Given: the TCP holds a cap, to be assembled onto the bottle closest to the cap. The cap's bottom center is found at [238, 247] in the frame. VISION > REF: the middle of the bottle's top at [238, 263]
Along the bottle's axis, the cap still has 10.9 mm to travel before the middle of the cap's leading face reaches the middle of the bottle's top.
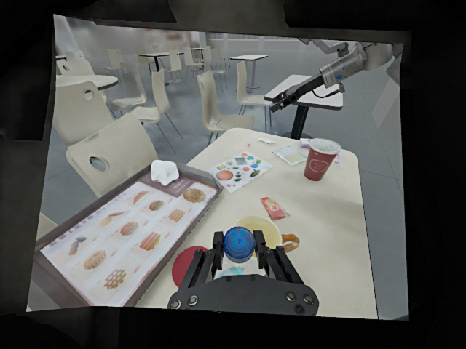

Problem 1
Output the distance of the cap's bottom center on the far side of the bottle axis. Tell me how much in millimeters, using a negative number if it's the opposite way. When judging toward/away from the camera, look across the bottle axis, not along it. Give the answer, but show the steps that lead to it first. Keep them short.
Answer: Bottom at [238, 247], bottle at [238, 263]
Gap along the axis ≈ 10.9 mm
Pushed straight on, it lands at [238, 252]
Its miss has a component of 11.1 px to the far side
Scale that way ≈ 0.97 px/mm
Offset = 11.1 / 0.97 = 11.4 mm
Answer: 11.4
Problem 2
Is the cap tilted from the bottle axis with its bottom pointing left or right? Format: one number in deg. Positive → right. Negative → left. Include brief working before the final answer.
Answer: Bottom at [238, 247]
10 mm back along its center line: [238, 243]
If it were straight, that would be at [239, 242]
The difference has a component of 0.2 px left
At about 1.01 px/mm, that's 0.2 / 1.01 = 0.2 mm
Its back end leans asin(0.2 / 10) = 1° that way, so its bottom points right
Answer: 1
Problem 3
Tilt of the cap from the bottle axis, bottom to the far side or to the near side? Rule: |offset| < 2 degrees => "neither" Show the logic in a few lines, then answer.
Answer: Bottom at [238, 247]
10 mm back along its center line: [238, 243]
If it were straight, that would be at [239, 242]
The difference has a component of 1.4 px to the near side
At about 0.96 px/mm, that's 1.4 / 0.96 = 1.5 mm
Its back end leans asin(1.5 / 10) = 9° that way, so its bottom points to the far side
Answer: Far side
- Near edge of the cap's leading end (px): [237, 263]
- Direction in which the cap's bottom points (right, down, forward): [0.02, 0.67, 0.75]
